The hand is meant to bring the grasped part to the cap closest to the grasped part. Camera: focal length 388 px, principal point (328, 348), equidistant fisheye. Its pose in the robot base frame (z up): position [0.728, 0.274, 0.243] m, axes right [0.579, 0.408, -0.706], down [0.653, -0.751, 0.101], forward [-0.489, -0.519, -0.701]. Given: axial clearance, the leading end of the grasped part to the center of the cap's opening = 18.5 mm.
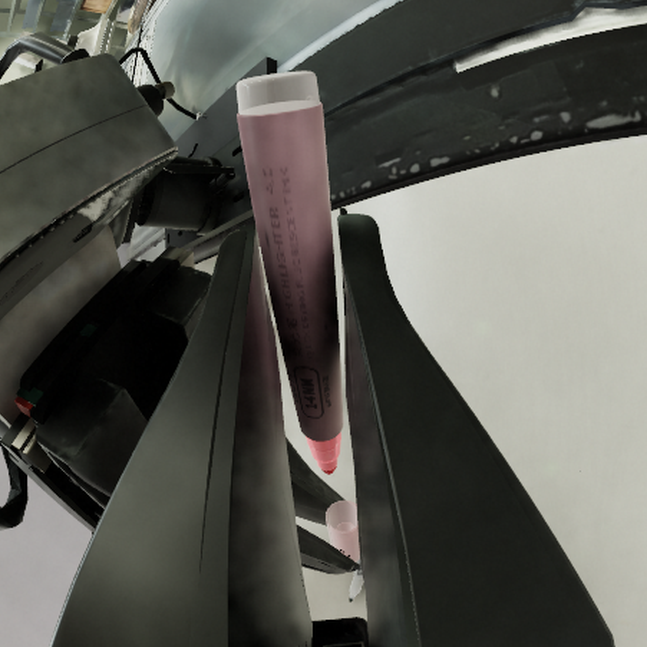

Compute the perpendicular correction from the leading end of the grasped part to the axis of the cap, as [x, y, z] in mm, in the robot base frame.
[8.5, 0.7, 1.9]
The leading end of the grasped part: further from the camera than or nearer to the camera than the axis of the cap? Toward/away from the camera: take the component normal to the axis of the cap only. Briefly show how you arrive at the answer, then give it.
Leading end at (328, 472), cap at (344, 516)
Gap along the axis ≈ 18.5 mm
Pushed straight in, it lands at (332, 496)
Its miss has a component of 21.5 px further from the camera
Scale that way ≈ 2.62 px/mm
Offset = 21.5 / 2.62 = 8.2 mm
Final answer: further
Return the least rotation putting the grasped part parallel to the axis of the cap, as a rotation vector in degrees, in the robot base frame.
[0, 0, 0]
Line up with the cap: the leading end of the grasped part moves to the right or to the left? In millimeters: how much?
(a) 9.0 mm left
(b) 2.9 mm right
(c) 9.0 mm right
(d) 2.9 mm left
b
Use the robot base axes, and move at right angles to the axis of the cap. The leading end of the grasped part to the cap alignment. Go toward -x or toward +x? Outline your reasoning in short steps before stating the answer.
Move to the right ≈ 2.9 mm, along [0.47, 0.49, -0.73]
Move further from the camera ≈ -8.2 mm, along [-0.86, 0.09, -0.49]
x: 2.9 × 0.47 + -8.2 × -0.86 = 8.4 mm
Final answer: +x
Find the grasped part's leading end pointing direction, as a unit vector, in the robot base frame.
[0.17, -0.87, -0.46]
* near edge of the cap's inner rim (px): (346, 531)
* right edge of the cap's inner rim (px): (360, 514)
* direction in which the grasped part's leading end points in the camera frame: [0.07, 0.72, 0.69]
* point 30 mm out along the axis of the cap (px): (339, 477)
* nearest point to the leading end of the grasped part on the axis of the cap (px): (341, 494)
